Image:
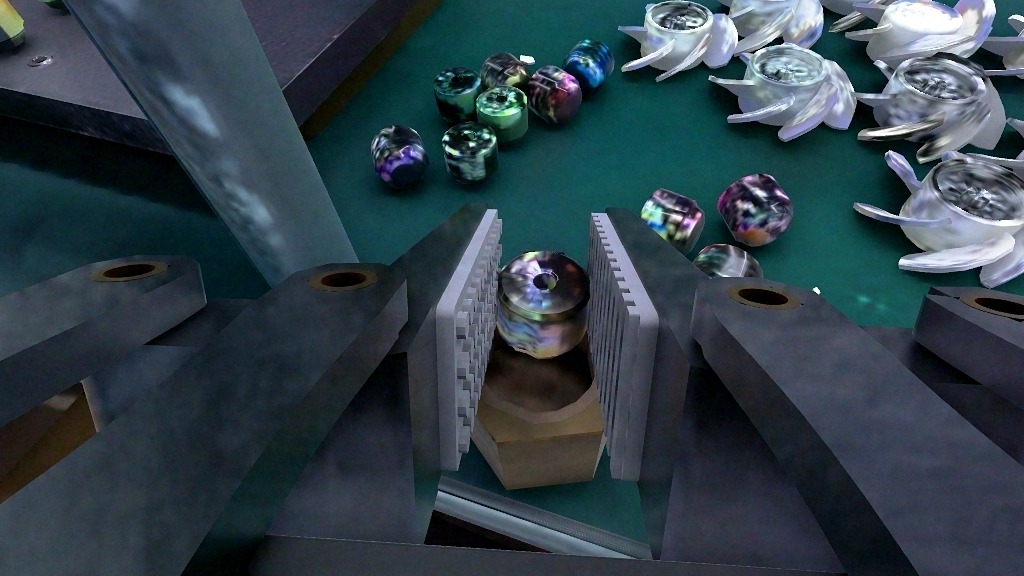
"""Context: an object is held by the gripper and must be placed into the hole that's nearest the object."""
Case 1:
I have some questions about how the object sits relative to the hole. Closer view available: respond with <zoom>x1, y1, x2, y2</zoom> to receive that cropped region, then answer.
<zoom>430, 250, 670, 490</zoom>
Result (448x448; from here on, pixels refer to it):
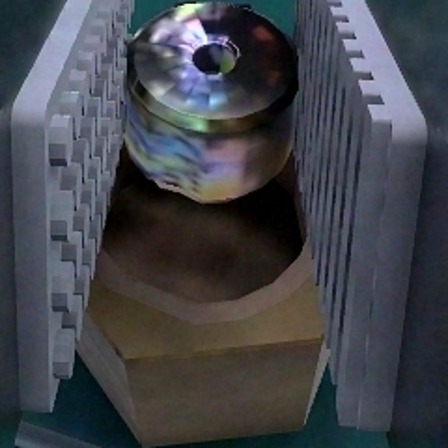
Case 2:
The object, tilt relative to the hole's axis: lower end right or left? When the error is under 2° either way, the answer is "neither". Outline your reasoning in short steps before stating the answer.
Lower end at (205,157)
10 mm back along its center line: (210,100)
If it were straight, that would be at (204,108)
The difference has a component of 6.1 px right
At about 9.22 px/mm, that's 6.1 / 9.22 = 0.7 mm
Its rear end leans asin(0.7 / 10) = 4° that way, so its lower end points left
Answer: Left
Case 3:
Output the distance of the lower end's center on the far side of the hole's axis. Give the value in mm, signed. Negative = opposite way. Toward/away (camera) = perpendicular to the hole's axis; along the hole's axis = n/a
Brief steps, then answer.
Lower end at (205,157), hole at (202,199)
Gap along the axis ≈ 0.9 mm
Pushed straight in, it lands at (205,161)
Its miss has a component of 38.7 px farther from the camera
Scale that way ≈ 7.52 px/mm
Offset = 38.7 / 7.52 = 5.1 mm
Answer: 5.1
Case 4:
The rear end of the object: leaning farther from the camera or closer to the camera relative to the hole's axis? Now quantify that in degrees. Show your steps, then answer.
If it were straight, the object would be seen about 31° from end-on
It's seen about 38° from end-on
Its rear end leans 38 - 31 = 7° farther from the camera, so its lower end points closer to the camera
Answer: 7° farther
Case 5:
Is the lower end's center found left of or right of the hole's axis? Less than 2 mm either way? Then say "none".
none
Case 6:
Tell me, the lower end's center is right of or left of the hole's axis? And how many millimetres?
0.5 mm right
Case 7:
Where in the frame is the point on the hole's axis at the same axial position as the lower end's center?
(202,196)
